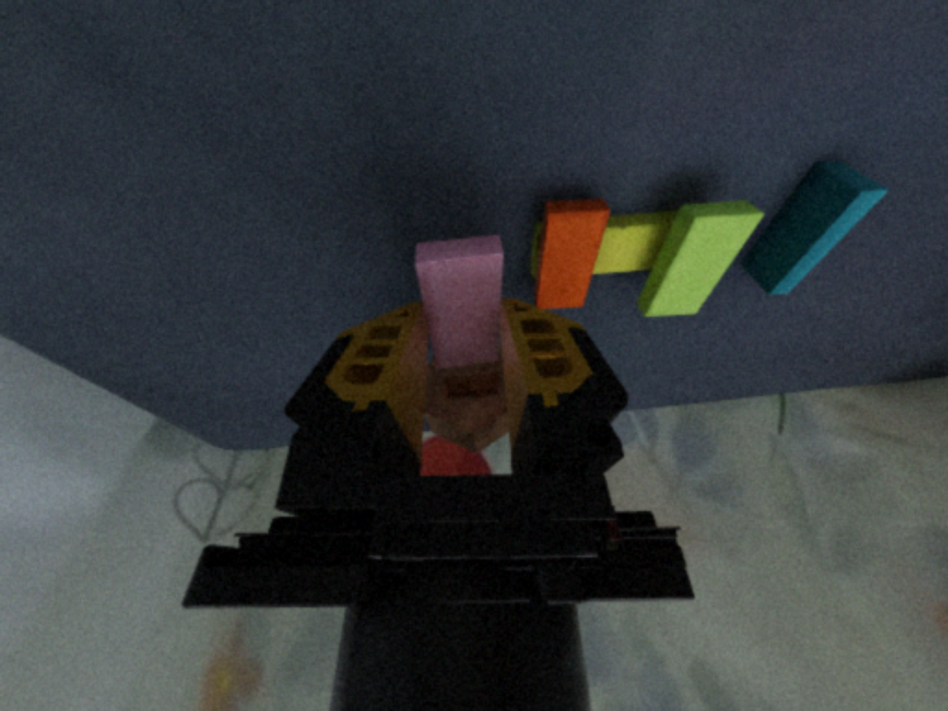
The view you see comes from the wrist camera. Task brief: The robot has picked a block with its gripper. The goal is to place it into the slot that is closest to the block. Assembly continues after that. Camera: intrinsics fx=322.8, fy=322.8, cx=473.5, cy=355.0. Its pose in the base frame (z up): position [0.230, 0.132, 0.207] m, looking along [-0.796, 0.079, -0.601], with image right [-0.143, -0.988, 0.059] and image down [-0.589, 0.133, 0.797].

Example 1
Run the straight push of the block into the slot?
No. Turn the block 5 degrees clockwise, as seen from its back end. Then push it straight in.

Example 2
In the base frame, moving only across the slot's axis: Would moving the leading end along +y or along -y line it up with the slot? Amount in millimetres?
0 mm

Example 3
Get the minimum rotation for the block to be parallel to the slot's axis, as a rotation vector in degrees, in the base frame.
[0, -1, 2]

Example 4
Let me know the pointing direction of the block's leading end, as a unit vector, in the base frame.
[-0.99, 0.12, 0.01]

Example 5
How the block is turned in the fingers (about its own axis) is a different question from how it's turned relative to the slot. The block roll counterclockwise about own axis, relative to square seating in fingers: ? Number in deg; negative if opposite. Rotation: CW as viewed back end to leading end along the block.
+8

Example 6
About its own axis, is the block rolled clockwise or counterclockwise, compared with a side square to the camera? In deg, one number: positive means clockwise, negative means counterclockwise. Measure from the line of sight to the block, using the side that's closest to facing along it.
-4

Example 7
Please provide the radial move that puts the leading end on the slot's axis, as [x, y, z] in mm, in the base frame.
[0.0, -0.3, 0.4]

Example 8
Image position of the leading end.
x=466, y=356

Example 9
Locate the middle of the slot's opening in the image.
x=470, y=385

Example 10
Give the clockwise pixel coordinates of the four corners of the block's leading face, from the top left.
x=435, y=350, x=494, y=343, x=499, y=362, x=437, y=370

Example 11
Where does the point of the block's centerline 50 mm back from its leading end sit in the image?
x=461, y=276

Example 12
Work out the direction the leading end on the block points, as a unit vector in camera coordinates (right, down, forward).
[0.03, 0.61, 0.79]

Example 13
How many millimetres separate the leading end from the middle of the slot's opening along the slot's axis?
27 mm

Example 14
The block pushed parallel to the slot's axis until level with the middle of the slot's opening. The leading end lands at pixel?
x=470, y=384
